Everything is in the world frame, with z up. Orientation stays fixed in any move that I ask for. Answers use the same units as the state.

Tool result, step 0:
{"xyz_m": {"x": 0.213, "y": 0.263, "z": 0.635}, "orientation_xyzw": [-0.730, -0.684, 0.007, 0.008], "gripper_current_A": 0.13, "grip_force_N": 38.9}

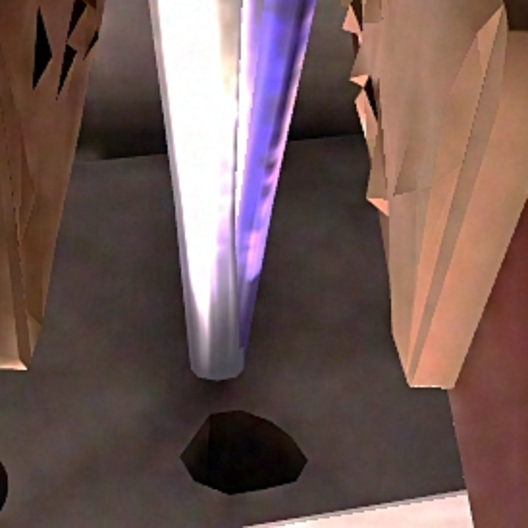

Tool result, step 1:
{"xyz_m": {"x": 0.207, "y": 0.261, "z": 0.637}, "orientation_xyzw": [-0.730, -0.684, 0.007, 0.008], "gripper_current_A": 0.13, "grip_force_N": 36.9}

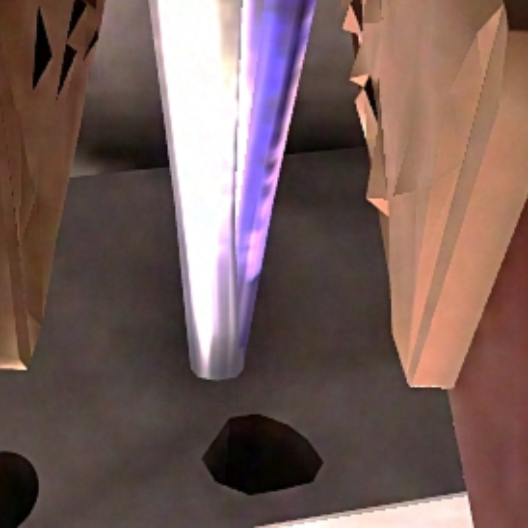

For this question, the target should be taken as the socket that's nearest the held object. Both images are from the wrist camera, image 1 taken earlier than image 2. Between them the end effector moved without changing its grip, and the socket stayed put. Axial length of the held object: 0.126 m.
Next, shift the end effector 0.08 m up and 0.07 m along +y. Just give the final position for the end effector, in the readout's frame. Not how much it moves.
{"x": 0.207, "y": 0.331, "z": 0.717}
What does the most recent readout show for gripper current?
0.13 A
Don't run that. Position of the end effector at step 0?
{"x": 0.213, "y": 0.263, "z": 0.635}
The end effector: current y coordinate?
0.261
